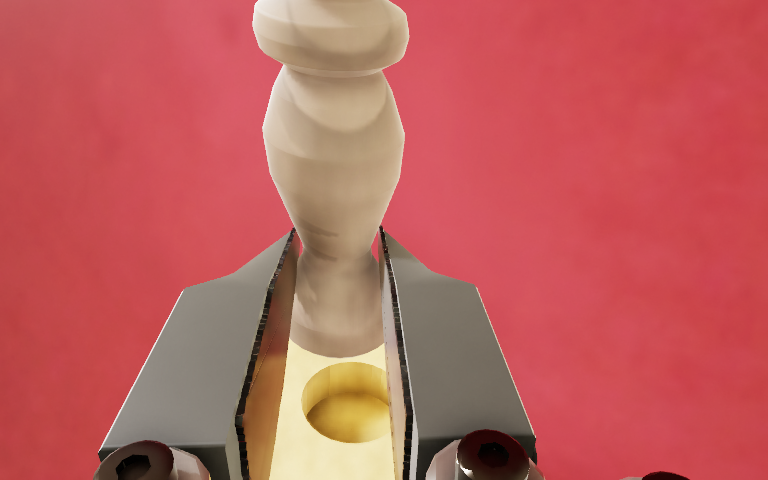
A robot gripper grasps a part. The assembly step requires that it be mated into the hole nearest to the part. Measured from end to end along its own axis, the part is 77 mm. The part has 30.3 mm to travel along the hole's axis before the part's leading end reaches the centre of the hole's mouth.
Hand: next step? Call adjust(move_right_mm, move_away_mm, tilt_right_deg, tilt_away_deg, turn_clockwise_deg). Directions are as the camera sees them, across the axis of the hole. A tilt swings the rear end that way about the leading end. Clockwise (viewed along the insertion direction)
adjust(4.1, 3.1, 0, 0, 0)
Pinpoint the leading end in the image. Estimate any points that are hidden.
(338, 324)
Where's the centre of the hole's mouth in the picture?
(353, 399)
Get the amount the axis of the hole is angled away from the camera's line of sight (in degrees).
35
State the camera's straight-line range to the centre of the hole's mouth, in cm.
13.7 cm
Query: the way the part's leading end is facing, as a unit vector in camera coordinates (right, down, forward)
[-0.08, 0.80, 0.60]
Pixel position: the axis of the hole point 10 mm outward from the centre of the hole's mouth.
(354, 374)
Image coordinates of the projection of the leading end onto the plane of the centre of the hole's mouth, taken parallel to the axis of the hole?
(336, 409)
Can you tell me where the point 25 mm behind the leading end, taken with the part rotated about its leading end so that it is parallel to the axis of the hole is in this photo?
(341, 229)
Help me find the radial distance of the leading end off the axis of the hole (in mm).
5.1
